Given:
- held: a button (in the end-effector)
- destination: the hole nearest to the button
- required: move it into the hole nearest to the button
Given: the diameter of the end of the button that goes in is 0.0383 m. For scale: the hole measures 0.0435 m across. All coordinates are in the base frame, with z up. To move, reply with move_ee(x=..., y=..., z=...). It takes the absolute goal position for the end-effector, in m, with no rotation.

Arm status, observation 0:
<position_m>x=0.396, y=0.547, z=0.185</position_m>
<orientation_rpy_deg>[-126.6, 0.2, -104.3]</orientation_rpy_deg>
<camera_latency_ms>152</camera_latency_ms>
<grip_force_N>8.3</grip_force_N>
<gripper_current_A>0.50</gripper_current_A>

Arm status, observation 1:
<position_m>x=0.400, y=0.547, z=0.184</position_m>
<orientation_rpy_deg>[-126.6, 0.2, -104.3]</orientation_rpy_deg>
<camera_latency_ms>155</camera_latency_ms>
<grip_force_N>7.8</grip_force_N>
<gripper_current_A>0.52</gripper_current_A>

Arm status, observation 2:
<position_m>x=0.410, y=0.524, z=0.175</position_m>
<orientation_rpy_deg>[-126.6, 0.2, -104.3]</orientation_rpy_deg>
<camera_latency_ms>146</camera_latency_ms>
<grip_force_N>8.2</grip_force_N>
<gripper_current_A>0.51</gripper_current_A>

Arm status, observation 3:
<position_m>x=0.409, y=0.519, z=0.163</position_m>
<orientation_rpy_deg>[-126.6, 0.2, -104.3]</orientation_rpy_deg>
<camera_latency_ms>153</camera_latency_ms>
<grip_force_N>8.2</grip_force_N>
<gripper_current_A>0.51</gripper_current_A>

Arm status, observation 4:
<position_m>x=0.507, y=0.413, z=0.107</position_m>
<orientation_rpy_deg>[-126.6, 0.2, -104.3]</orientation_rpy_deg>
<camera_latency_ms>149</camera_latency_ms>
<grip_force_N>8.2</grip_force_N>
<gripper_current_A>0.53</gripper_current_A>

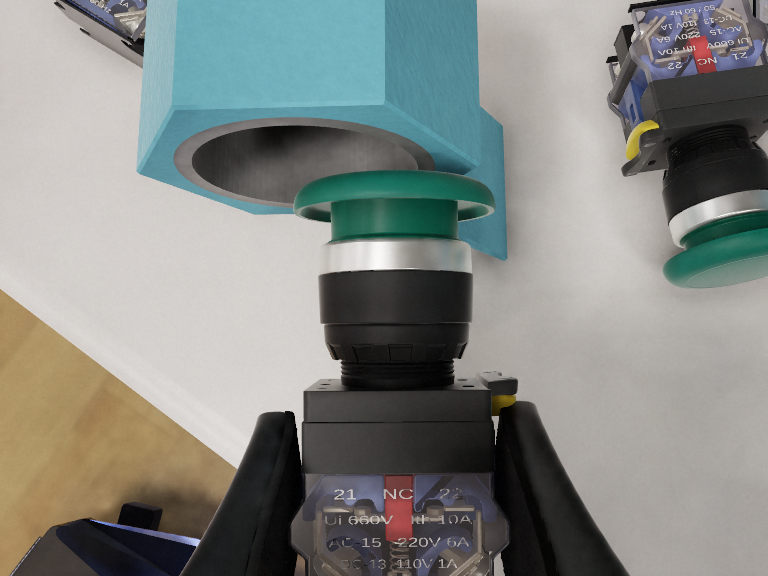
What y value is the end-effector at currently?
0.413
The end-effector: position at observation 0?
x=0.396, y=0.547, z=0.185
